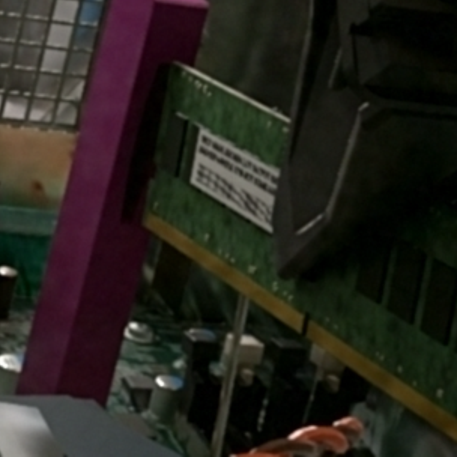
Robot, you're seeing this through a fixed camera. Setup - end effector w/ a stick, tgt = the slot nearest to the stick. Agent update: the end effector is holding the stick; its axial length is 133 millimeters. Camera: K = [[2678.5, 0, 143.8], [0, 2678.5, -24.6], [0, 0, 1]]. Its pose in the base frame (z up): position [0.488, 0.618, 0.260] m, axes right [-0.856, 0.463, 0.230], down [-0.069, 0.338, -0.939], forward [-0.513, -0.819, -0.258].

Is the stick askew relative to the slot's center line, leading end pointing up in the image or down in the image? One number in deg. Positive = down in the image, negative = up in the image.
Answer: 9.1

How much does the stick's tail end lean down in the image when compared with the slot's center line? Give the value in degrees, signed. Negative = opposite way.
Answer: -9.1

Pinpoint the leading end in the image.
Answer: (159, 143)

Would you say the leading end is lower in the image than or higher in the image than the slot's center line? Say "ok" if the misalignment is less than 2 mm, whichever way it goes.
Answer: higher

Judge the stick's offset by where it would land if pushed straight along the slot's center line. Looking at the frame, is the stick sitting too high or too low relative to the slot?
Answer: Too high

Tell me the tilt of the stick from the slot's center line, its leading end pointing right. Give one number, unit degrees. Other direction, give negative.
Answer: -2.9

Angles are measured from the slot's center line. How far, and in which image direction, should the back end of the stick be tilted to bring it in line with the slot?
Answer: 2.9° to the left

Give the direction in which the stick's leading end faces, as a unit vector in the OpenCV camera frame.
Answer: [-0.36, -0.16, 0.92]

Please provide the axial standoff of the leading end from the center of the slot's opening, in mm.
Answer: 6 mm

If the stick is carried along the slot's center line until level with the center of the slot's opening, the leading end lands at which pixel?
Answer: (149, 131)

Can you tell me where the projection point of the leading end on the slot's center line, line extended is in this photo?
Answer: (156, 156)

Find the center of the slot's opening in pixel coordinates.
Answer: (145, 144)

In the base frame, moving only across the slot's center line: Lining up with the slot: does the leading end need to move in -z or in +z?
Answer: -z

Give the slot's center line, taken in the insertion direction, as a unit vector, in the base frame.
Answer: [-0.16, -0.99, 0.00]

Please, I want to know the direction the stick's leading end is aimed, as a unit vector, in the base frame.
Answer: [-0.15, -0.98, -0.17]

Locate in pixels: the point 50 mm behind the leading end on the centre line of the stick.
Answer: (268, 209)
